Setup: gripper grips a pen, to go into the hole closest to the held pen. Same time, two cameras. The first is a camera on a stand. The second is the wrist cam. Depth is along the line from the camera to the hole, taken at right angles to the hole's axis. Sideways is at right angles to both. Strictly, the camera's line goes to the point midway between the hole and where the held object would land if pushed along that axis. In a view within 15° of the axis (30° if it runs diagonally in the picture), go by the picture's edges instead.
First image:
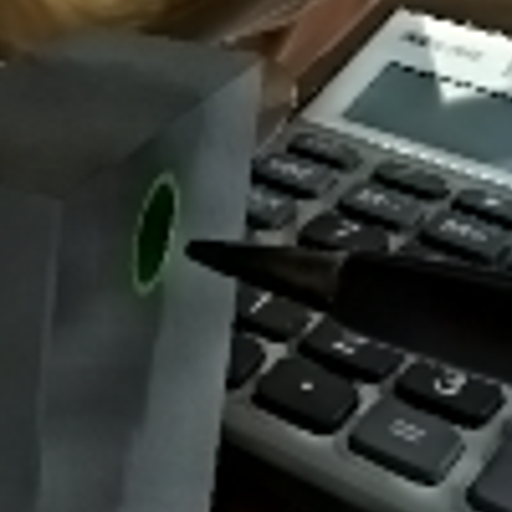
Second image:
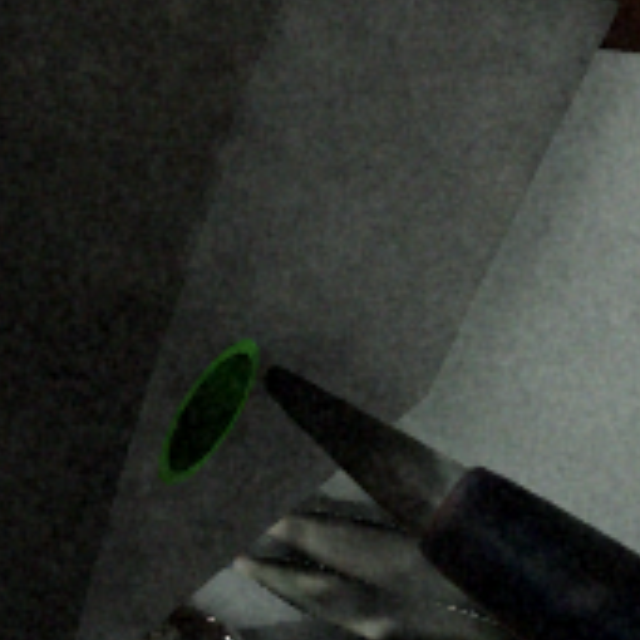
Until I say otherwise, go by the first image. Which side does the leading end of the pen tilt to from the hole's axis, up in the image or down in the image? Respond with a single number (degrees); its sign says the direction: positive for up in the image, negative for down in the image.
+1
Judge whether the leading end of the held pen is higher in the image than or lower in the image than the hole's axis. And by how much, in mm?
0.7 mm lower
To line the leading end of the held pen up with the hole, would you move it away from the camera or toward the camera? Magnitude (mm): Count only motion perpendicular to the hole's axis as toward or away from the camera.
4.8 mm toward
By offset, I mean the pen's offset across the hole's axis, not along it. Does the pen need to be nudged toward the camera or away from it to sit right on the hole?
Toward it
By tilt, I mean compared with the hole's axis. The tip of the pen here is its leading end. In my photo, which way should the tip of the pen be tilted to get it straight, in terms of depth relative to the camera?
Toward the camera
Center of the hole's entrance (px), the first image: [155, 233]
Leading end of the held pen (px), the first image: [186, 247]
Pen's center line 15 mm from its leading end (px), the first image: [326, 283]
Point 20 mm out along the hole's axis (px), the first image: [353, 278]
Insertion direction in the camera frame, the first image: [-0.90, -0.18, 0.40]
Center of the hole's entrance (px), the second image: [210, 413]
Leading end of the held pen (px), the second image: [266, 372]
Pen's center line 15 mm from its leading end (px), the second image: [427, 494]
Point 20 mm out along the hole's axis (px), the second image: [438, 557]
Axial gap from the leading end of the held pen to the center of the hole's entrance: 2.1 mm
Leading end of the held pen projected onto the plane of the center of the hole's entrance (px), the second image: [244, 358]
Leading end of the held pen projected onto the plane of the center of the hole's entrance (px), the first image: [167, 243]
